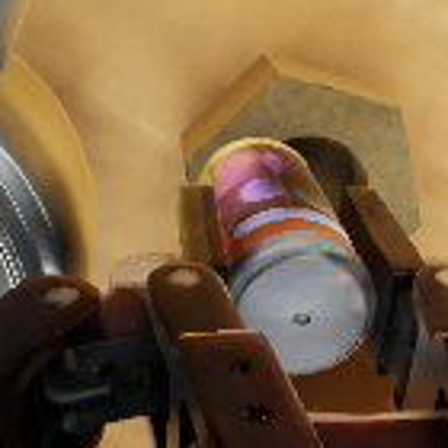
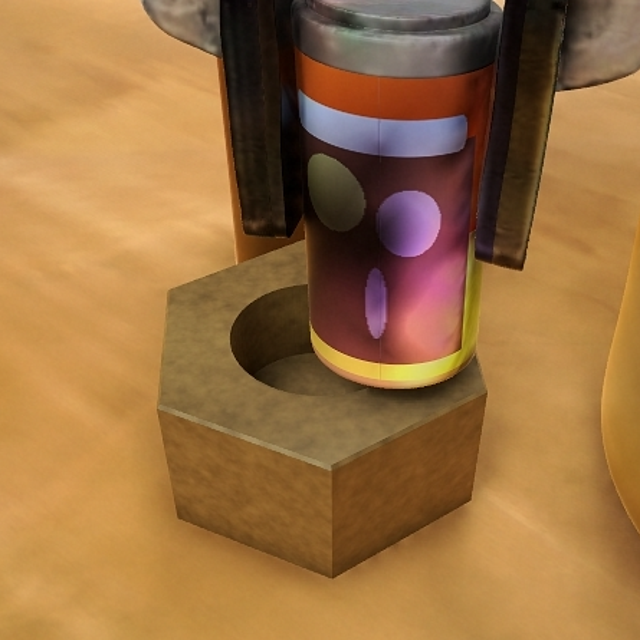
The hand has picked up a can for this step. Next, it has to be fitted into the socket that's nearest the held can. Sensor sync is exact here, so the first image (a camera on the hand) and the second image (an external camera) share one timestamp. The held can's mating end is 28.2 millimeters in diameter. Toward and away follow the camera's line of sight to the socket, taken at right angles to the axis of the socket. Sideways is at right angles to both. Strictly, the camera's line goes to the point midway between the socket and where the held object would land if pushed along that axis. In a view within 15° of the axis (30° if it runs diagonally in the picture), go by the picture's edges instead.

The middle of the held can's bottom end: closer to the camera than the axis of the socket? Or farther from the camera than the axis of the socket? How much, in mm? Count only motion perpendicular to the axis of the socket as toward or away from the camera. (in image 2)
4.4 mm closer
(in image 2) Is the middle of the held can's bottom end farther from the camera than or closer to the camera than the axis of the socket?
closer
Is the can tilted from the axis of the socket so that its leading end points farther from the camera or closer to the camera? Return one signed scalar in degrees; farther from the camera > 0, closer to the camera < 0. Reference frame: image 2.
-5
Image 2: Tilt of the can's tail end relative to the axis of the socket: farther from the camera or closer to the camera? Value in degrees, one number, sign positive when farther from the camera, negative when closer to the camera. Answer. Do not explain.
5
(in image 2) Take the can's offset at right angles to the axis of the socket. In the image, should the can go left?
Yes
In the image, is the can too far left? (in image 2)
No
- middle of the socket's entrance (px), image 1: [307, 196]
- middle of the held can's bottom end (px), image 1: [254, 190]
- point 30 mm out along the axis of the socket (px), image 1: [332, 244]
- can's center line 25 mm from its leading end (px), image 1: [269, 239]
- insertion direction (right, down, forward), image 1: [0.03, -0.35, 0.93]
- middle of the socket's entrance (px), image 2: [319, 336]
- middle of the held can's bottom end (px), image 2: [392, 344]
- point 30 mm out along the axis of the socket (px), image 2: [316, 182]
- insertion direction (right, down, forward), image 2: [-0.03, 0.71, 0.70]
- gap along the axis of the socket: 2.1 mm
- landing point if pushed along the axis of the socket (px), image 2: [392, 354]
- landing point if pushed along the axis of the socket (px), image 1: [253, 187]
